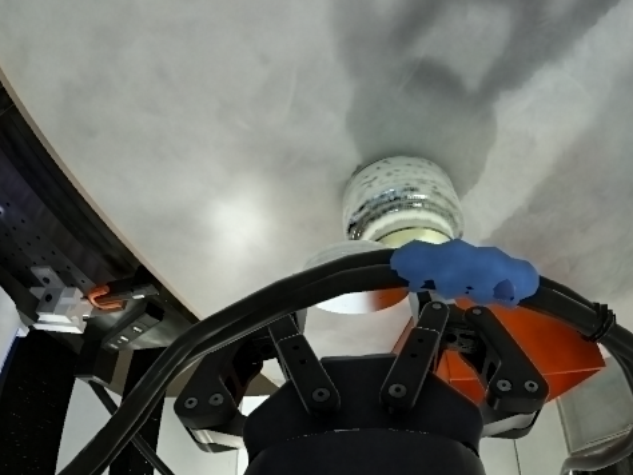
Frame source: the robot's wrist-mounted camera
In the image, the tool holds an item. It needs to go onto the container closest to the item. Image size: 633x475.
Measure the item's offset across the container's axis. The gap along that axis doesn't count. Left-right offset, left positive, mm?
33 mm
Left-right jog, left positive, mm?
-33 mm
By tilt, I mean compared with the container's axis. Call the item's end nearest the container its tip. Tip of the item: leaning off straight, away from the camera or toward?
Toward
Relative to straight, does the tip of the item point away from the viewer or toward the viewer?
toward
